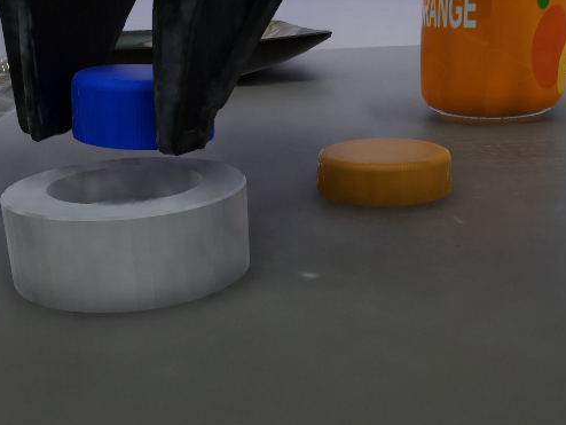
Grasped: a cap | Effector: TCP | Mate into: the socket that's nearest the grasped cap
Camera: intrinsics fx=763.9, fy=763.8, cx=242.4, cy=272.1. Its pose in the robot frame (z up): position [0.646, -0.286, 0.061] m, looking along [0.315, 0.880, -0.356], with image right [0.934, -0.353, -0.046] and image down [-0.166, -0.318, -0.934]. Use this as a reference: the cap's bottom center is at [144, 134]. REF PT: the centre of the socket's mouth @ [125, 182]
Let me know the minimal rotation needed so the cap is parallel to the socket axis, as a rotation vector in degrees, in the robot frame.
[-3, -4, 0]
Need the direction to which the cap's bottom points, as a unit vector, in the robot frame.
[-0.06, 0.04, -1.00]
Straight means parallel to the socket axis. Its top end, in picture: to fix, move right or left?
left
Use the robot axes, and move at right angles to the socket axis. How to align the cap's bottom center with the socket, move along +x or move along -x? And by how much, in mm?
-x, 5 mm
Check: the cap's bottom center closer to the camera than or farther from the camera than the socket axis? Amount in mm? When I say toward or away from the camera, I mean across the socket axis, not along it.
Farther, 1 mm
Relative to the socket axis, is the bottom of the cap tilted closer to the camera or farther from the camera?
Farther
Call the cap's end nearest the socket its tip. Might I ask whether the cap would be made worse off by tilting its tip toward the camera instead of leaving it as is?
No
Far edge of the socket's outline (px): [124, 166]
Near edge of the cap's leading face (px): [146, 150]
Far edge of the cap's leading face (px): [142, 120]
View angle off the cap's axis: 78°
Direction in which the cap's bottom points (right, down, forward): [-0.03, 0.93, 0.37]
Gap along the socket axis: 10 mm
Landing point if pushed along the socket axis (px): [148, 179]
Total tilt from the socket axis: 4°
